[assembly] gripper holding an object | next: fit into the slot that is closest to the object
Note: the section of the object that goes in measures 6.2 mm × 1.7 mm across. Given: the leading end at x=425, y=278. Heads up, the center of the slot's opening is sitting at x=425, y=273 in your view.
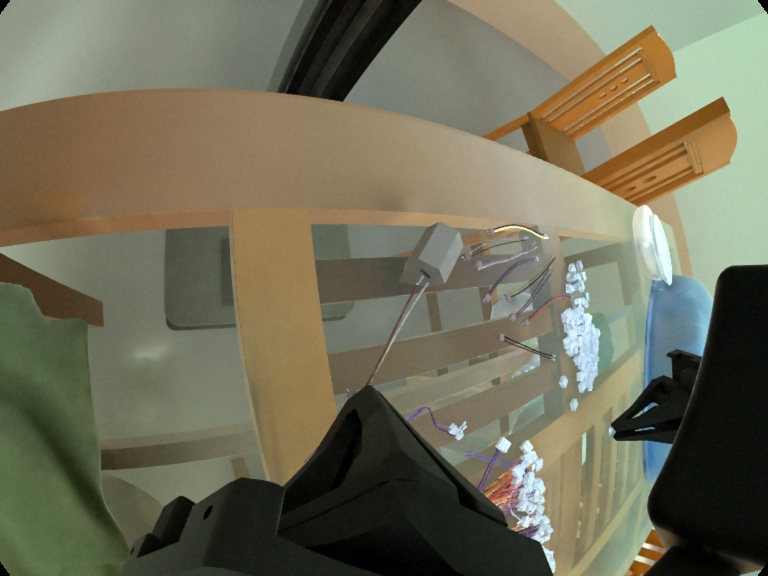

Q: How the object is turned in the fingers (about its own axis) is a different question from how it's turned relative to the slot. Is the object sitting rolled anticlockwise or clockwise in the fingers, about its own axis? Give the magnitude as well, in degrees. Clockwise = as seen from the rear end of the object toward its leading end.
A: Can't tell exactly from this view: somewhere between 5° clockwise and 36° anticlockwise. I'd look again from closer, or from another side.
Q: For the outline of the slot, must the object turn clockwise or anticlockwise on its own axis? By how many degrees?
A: Hard to tell from this view: somewhere between 27° clockwise and 14° anticlockwise. A closer look or another angle would help.
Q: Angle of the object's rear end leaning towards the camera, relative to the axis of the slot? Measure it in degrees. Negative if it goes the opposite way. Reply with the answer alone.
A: 8
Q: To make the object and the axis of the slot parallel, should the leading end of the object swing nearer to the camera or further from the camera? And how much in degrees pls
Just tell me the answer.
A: nearer, 8°
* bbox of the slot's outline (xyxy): [419, 268, 430, 278]
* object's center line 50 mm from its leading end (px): x=383, y=352
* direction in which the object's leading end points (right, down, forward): [0.46, -0.71, 0.54]
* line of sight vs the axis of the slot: 59°
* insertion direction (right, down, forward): [0.47, -0.77, 0.42]
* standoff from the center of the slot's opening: 3 mm
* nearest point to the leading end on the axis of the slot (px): x=423, y=277
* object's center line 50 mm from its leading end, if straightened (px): x=382, y=357
